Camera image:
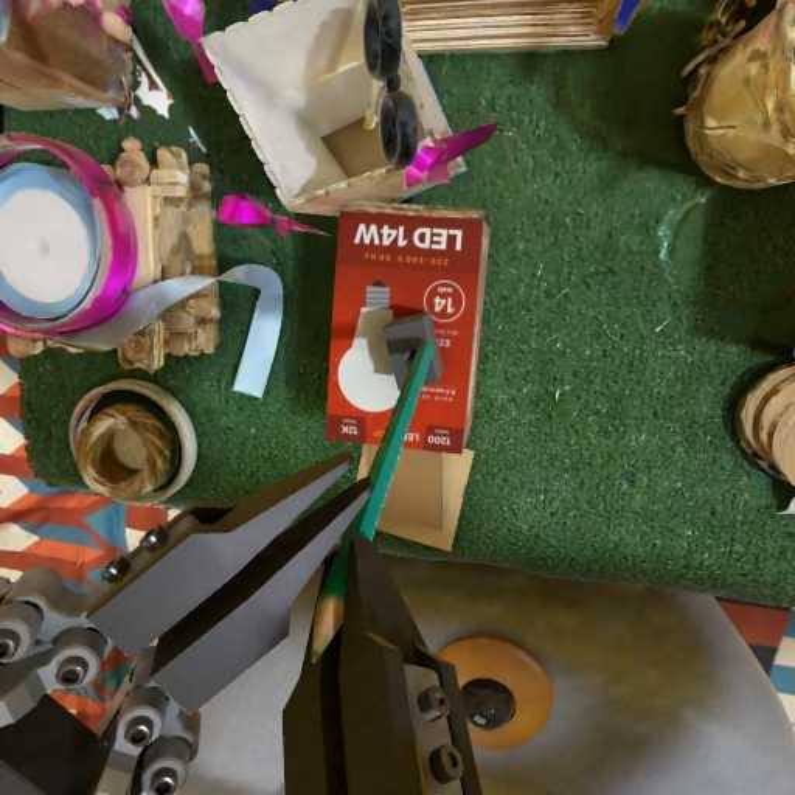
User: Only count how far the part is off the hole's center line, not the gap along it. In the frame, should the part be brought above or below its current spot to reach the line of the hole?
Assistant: Below

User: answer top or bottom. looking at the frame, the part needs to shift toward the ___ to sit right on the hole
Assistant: bottom

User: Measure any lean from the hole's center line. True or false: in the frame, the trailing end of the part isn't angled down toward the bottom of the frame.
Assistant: False

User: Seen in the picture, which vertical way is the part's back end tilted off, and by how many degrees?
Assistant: Down, 10°

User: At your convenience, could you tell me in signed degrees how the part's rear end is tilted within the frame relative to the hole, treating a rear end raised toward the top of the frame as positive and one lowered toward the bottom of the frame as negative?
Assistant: -10°

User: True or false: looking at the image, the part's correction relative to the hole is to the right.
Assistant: False

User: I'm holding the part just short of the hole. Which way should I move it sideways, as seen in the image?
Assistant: Left.
